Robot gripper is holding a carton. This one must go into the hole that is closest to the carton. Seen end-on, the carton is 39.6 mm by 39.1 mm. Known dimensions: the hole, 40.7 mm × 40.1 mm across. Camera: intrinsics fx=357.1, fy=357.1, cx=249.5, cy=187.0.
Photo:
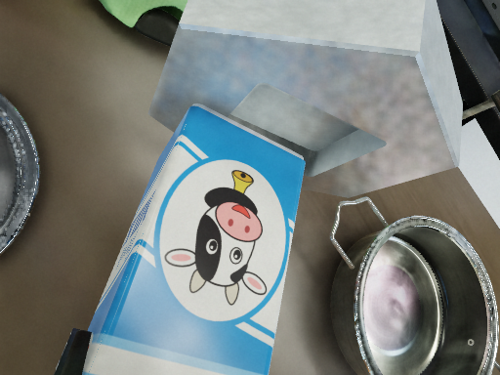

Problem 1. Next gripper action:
Swing the carton's tail end 10.1° to the far side, pivoting on its leading end. Move the carton 18.1 mm right and 14.4 mm to the near side. Then slide it straight in.
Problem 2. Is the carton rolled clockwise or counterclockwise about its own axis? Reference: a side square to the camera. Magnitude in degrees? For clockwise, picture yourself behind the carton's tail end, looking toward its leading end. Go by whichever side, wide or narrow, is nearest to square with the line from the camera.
15.2° clockwise
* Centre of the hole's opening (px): [290, 139]
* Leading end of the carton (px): [228, 155]
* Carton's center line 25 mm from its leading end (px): [208, 220]
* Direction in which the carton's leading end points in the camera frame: [0.22, -0.85, 0.48]
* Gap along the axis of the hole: 4.3 mm
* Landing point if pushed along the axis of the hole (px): [231, 144]
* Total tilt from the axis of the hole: 10.1°
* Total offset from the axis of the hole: 23.1 mm
